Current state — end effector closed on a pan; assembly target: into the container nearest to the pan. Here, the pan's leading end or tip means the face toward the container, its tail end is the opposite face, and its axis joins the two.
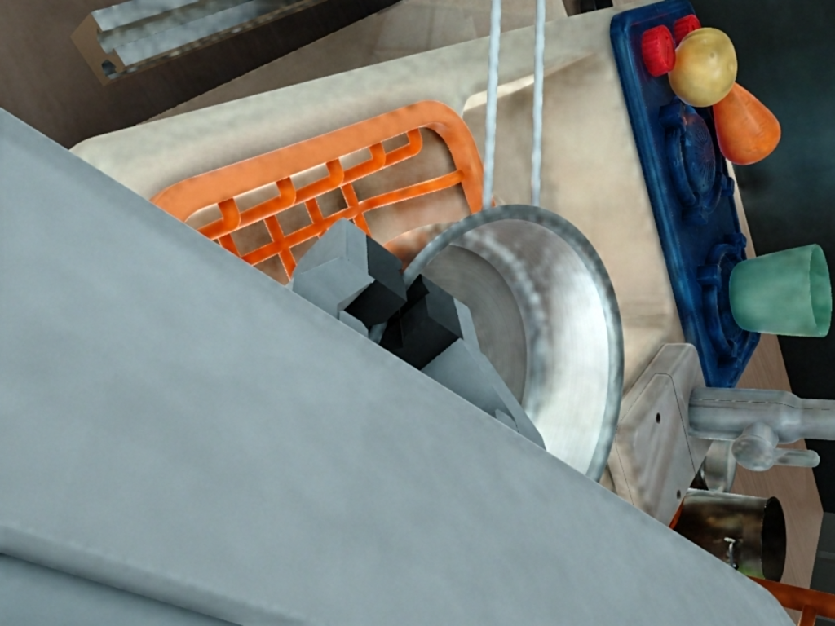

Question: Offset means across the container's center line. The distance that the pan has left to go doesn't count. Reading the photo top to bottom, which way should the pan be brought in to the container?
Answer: Toward the bottom
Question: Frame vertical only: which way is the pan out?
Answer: Toward the top
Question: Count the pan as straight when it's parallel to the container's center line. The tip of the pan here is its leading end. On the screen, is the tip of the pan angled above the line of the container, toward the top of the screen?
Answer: Yes
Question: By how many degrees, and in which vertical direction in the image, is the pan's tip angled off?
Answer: 11° up
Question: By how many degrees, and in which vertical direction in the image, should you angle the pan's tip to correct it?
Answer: 11° down
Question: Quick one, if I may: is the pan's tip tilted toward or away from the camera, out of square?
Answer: Away
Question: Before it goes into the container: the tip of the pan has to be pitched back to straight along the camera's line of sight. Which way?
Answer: Toward the lens
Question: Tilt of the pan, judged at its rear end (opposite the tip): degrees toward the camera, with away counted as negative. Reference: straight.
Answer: 3°
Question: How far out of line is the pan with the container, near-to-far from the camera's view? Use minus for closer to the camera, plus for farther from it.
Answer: -13 mm
